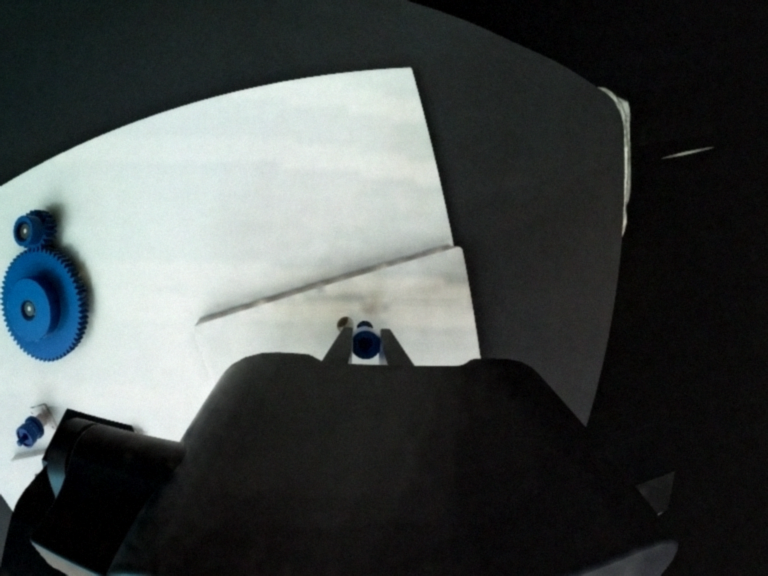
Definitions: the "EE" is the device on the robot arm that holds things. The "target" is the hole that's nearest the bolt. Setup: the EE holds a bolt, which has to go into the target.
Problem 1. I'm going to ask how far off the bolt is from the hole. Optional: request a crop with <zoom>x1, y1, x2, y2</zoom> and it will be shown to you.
<zoom>310, 280, 410, 380</zoom>
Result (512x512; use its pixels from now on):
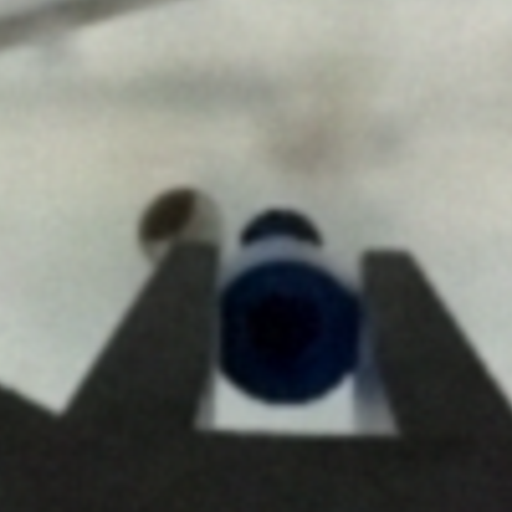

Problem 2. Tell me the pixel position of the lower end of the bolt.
[280, 248]

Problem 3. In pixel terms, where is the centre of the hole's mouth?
[184, 232]

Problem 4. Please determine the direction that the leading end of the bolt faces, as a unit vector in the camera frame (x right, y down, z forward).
[-0.06, -0.13, 0.99]

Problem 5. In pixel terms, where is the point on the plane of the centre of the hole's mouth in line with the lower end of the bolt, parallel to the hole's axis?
[258, 229]

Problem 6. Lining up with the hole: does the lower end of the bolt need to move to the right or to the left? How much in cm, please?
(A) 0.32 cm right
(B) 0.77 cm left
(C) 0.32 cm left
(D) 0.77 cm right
B

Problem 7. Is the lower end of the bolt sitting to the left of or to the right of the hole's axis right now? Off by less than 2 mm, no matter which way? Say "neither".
right

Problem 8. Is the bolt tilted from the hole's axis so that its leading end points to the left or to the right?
right
